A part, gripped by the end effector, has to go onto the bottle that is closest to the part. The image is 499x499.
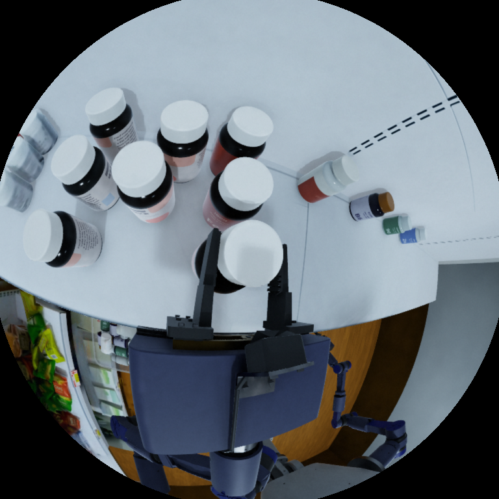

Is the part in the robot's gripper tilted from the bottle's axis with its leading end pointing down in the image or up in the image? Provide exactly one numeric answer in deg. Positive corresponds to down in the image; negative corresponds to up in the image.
0

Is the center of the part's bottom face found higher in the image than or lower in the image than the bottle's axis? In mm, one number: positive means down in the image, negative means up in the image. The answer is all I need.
-7

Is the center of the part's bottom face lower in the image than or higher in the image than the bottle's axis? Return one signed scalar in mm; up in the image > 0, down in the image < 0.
7

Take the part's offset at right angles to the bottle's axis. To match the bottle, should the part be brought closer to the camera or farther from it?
Closer

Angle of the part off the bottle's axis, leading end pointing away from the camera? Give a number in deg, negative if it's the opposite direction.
-5

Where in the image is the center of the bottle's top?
(234, 263)

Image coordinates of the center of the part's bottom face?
(244, 254)

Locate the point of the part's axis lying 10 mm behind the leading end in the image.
(250, 253)

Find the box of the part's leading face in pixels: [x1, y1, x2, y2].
[215, 223, 270, 284]

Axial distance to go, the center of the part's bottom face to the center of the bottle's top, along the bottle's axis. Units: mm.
Unclear at this size: roughly 0 to 13 mm. A closer look would settle it.

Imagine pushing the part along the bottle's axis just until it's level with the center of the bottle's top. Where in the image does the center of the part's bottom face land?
(243, 254)

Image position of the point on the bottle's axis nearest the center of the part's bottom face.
(235, 264)

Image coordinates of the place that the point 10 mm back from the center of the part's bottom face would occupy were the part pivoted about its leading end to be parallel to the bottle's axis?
(249, 253)
